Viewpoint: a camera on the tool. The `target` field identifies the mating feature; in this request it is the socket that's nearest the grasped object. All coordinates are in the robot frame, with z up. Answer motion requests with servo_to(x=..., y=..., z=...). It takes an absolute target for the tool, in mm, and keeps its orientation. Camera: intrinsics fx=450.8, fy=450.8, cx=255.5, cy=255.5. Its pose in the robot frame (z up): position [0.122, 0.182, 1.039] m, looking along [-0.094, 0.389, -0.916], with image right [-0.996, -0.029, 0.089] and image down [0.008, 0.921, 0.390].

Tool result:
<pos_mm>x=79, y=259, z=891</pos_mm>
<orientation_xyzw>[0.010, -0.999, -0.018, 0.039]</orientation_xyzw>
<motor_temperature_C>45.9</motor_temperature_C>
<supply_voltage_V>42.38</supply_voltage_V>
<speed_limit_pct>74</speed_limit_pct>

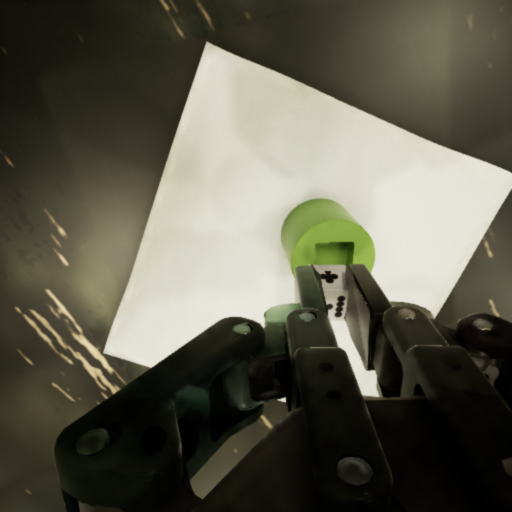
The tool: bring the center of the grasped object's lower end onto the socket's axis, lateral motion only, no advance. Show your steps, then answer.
Now at x=79, y=259, z=891
Move by x=-9, y=0, z=0
x: 79 - 9 = 70
y: 259 + 0 = 259
z: 891 + 0 = 891
Answer: servo_to(x=70, y=259, z=891)
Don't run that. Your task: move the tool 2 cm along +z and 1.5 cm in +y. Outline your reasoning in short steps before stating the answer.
Now at x=79, y=259, z=891
Move by x=0, y=15, z=20
x: 79 + 0 = 79
y: 259 + 15 = 274
z: 891 + 20 = 911
Answer: servo_to(x=79, y=274, z=911)
